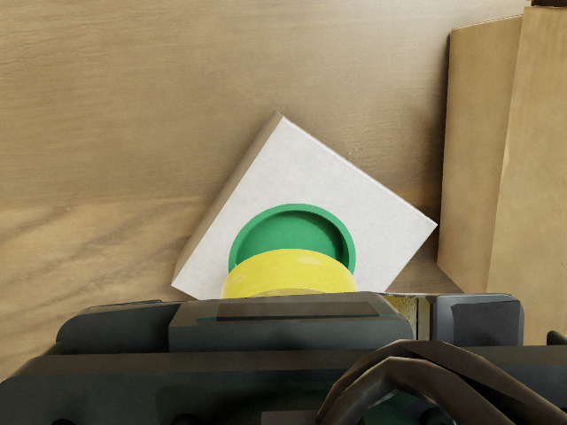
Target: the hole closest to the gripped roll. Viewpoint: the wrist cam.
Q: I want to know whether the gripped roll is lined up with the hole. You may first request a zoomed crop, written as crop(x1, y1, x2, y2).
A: crop(170, 110, 430, 370)
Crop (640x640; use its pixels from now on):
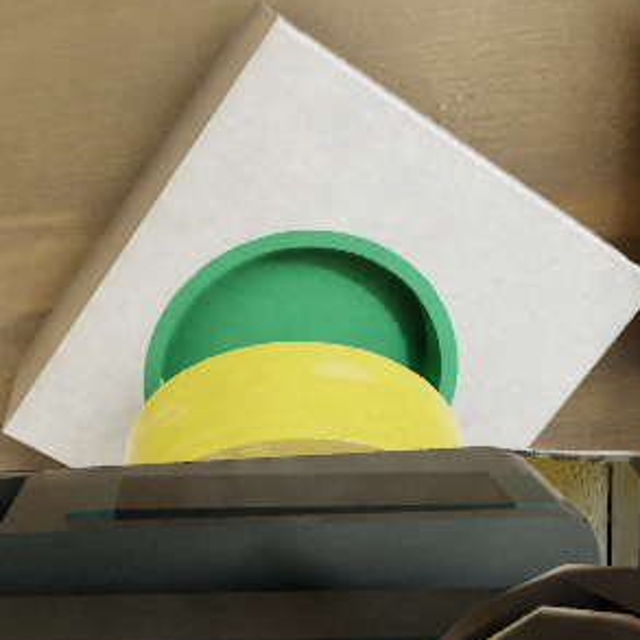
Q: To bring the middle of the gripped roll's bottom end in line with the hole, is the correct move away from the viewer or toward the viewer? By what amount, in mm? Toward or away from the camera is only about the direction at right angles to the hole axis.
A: away, 4.1 mm
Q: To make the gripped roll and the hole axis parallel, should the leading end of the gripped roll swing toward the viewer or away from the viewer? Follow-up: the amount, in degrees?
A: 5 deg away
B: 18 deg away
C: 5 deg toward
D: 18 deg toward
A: B
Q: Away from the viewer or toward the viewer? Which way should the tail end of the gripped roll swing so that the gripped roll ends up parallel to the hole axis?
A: toward
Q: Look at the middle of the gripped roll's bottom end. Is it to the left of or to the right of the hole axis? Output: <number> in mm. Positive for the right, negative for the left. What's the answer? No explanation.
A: -5.8
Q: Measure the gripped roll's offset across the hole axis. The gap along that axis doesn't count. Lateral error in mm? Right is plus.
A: -5.8 mm
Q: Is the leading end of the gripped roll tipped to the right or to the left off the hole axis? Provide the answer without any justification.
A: right
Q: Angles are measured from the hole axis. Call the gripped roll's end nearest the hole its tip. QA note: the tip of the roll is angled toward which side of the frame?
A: Right
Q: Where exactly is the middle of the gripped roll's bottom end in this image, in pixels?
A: (294, 459)
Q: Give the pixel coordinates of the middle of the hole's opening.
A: (303, 378)
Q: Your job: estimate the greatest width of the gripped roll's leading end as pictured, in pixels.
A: 334 px
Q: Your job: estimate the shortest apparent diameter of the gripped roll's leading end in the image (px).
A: 214 px
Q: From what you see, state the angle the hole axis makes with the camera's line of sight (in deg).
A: 27 deg
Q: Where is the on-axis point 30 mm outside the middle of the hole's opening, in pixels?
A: (329, 455)
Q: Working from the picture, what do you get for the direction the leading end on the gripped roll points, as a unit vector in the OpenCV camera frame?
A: [-0.02, -0.63, 0.77]
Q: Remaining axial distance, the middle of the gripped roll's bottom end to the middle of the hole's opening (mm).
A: 34.5 mm
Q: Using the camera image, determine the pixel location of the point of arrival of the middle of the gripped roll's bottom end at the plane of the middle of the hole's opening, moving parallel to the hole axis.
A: (270, 369)
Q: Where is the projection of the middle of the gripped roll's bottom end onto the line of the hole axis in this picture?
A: (334, 469)
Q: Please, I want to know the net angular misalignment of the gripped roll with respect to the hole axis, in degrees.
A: 21 deg
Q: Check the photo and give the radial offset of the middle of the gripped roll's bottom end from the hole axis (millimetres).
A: 7.1 mm
